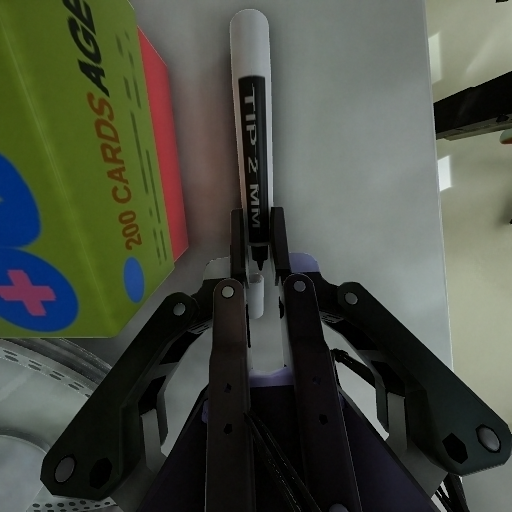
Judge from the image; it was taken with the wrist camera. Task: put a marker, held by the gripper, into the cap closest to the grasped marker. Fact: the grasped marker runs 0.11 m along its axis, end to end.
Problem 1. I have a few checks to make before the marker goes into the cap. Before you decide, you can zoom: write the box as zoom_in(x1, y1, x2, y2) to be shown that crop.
zoom_in(210, 190, 310, 290)
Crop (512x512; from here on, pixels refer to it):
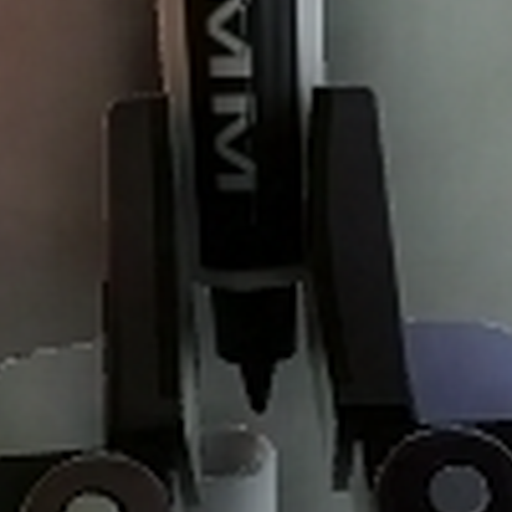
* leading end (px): (259, 409)
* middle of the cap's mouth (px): (209, 450)
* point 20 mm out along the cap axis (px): (200, 302)
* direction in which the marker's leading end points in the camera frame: [0.05, 0.93, 0.37]
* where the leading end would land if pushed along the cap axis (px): (260, 456)
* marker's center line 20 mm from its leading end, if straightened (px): (254, 252)
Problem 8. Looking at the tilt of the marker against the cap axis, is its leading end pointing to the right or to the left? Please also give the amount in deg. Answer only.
1° right
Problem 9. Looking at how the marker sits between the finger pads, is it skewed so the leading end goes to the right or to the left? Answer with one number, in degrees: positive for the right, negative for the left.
0
